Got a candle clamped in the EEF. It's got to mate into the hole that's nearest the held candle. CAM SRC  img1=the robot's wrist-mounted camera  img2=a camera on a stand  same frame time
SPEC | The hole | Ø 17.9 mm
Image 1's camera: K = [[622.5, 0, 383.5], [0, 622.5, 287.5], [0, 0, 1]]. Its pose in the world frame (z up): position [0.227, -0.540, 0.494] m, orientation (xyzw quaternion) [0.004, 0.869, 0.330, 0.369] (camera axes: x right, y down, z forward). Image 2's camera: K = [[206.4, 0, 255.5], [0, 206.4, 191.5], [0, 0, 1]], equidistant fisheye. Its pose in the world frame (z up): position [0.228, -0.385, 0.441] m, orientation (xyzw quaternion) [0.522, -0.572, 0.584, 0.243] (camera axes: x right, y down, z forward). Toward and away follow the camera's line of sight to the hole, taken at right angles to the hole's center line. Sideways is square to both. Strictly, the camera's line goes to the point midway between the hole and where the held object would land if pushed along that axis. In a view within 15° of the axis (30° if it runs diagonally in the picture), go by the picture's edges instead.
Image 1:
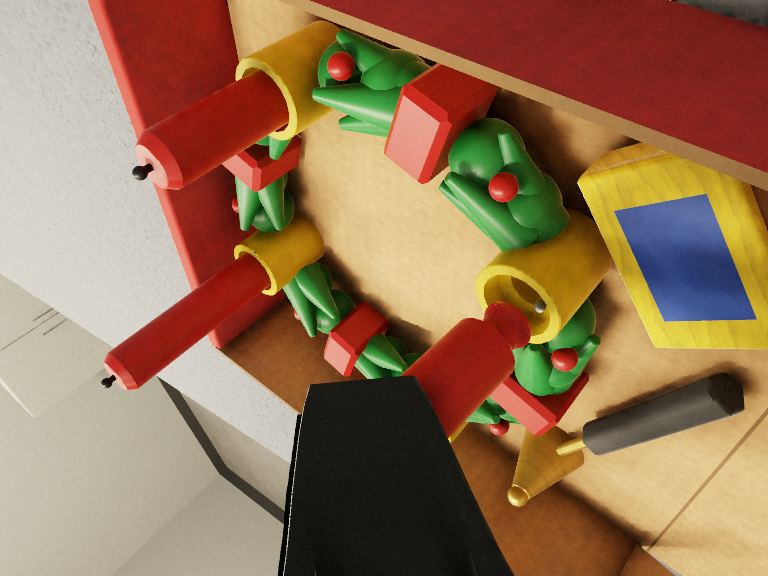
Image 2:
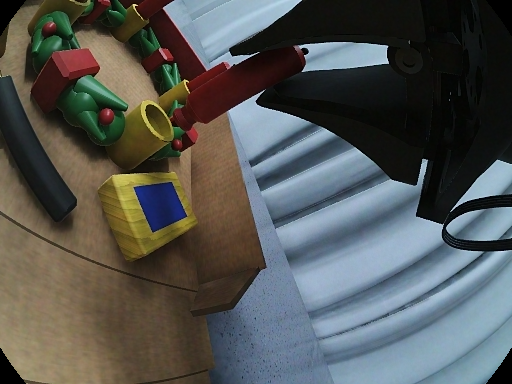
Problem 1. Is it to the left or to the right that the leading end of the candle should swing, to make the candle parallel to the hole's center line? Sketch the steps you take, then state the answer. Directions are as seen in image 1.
Leading end at x=511, y=320
20 mm back along its center line: x=456, y=374
If it were straight, that would be at x=461, y=377
The difference has a component of 5.6 px to the left
At about 4.76 px/mm, that's 5.6 / 4.76 = 1.2 mm
Its back end leans asin(1.2 / 20) = 3° that way, so its leading end points to the right
Answer: left
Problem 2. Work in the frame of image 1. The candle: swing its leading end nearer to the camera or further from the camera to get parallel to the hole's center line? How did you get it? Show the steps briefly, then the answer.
If it were straight, the candle would be seen about 53° from end-on
It's seen about 55° from end-on
Its back end leans 55 - 53 = 2° further from the camera, so its leading end points nearer to the camera
Answer: further
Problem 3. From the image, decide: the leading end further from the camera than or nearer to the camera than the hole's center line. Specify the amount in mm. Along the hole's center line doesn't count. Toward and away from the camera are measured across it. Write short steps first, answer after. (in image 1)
Image 1: leading end at x=511, y=320, hole at x=515, y=305
Image 2: leading end at x=179, y=121, hole at x=158, y=120
Let g be the gap along the axis, d the offset away from image 1's camera, and s the offset to the right in image 1
s ≈ 1.7 mm
In image 1 it looks 3.2 mm out along the axis: 0.79 g + 0.61 d = 3.2
In image 2 it looks 6.3 mm across the axis (down is positive): -1.0 d + 0.02 s = 6.3
Solving: g = 8.9 mm, d = -6.3 mm
Answer: 6.3 mm nearer
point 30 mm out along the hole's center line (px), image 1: x=443, y=386
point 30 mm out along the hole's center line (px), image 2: x=212, y=84
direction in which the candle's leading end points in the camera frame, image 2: [-0.87, 0.47, 0.17]
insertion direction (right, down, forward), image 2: [-0.89, 0.41, 0.20]
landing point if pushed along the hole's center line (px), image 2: x=164, y=131
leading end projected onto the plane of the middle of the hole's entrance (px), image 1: x=531, y=298
